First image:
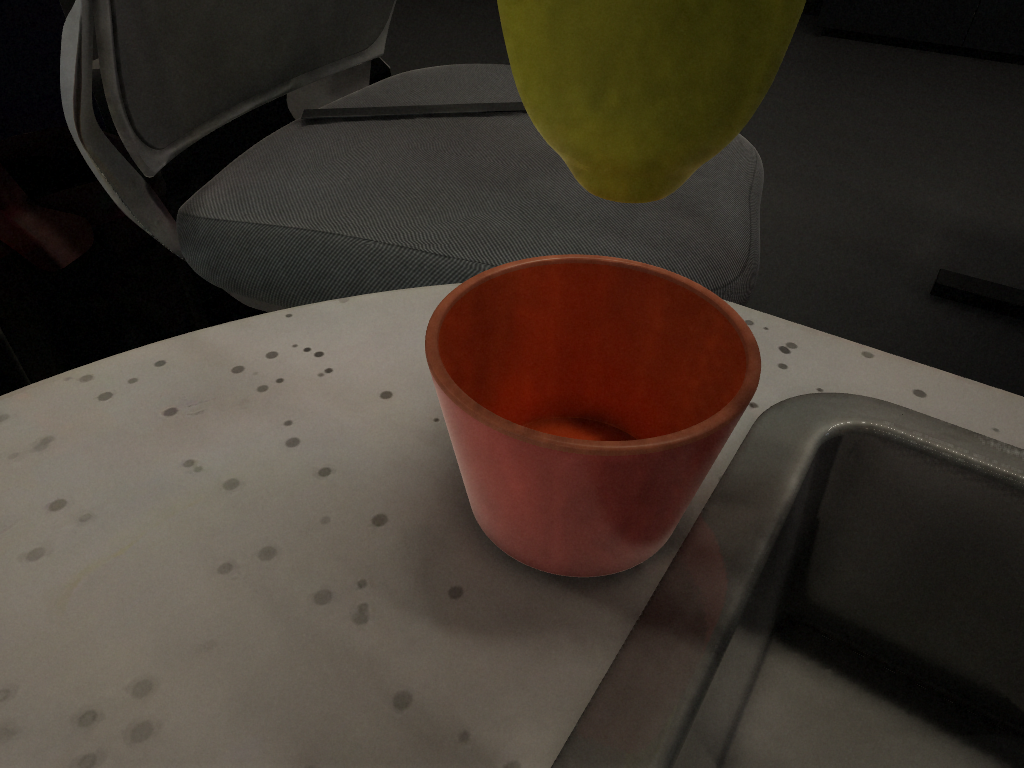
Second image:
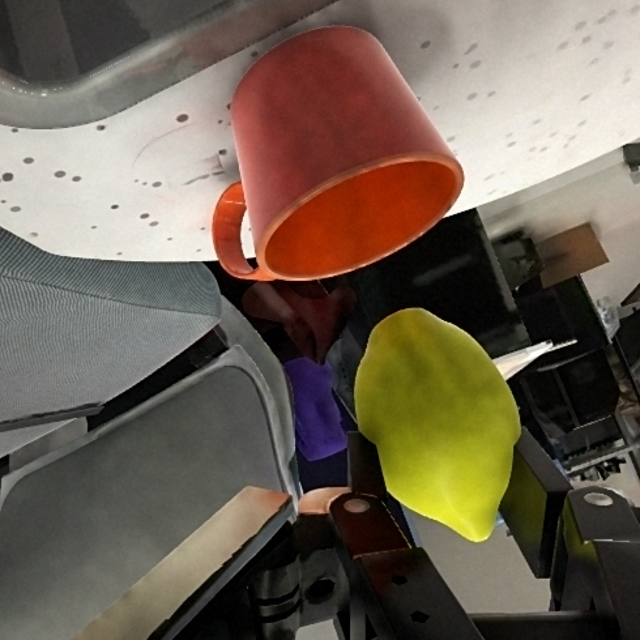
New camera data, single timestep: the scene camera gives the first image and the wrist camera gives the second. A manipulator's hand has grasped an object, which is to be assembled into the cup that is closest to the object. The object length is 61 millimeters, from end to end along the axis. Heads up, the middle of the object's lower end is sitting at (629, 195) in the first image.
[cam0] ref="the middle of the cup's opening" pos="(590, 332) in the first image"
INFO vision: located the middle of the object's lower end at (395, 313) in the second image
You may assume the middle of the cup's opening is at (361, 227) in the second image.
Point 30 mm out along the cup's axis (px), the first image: (609, 164)
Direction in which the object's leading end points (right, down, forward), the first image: [0.03, 0.80, 0.59]
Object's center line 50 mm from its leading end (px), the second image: (465, 498)
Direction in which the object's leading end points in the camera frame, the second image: [-0.34, -0.94, 0.04]
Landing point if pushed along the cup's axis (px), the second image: (359, 221)
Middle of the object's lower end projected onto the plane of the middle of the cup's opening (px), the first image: (609, 340)

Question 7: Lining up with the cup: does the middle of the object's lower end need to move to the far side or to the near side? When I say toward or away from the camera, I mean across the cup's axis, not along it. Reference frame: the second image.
Far side

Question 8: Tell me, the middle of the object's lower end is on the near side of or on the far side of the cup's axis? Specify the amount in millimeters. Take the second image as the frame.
Near side, 3.9 mm

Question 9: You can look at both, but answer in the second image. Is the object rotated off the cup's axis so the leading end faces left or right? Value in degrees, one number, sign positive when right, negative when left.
+1

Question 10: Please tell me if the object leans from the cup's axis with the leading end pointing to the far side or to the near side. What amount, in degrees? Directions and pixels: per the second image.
Near side, 4°

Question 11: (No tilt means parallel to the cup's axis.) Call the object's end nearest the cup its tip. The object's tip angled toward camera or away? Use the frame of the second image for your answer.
toward
